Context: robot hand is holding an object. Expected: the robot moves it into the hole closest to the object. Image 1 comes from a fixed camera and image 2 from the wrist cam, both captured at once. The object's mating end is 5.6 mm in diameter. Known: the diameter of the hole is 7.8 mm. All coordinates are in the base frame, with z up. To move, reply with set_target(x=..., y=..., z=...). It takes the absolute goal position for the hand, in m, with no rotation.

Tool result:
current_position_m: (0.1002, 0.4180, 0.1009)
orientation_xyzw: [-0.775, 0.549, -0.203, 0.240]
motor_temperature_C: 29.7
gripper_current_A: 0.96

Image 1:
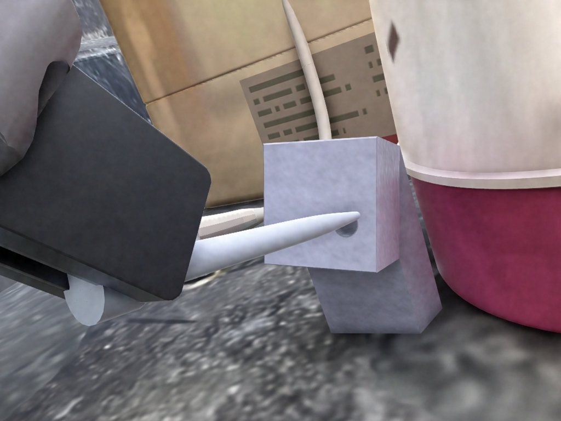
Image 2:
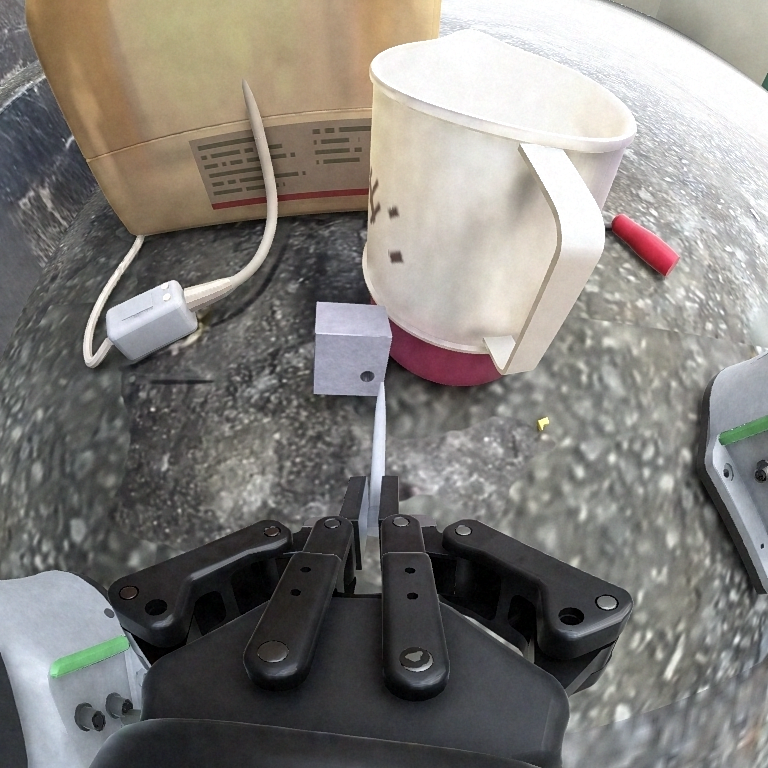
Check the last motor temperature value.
29.7 C
